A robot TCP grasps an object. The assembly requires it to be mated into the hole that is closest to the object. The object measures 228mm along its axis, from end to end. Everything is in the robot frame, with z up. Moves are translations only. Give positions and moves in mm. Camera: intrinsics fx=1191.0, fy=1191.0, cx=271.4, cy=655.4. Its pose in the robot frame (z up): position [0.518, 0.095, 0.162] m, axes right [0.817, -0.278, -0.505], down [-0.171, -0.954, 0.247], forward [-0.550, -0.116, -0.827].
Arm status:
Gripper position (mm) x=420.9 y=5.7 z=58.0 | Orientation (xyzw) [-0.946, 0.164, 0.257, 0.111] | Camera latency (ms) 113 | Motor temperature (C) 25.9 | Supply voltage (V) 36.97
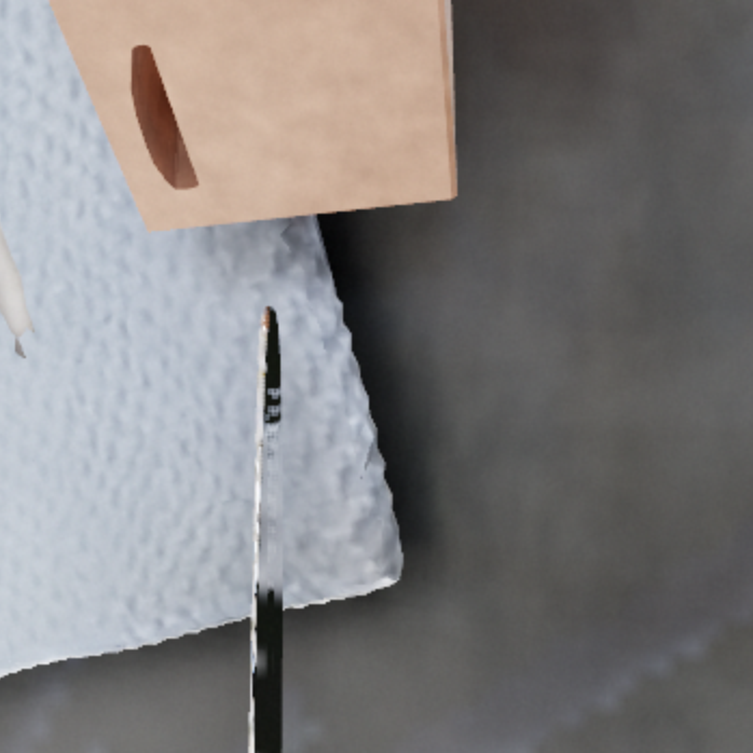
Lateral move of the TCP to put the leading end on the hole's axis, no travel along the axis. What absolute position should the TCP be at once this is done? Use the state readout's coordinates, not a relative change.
x=422.4 y=16.8 z=76.2
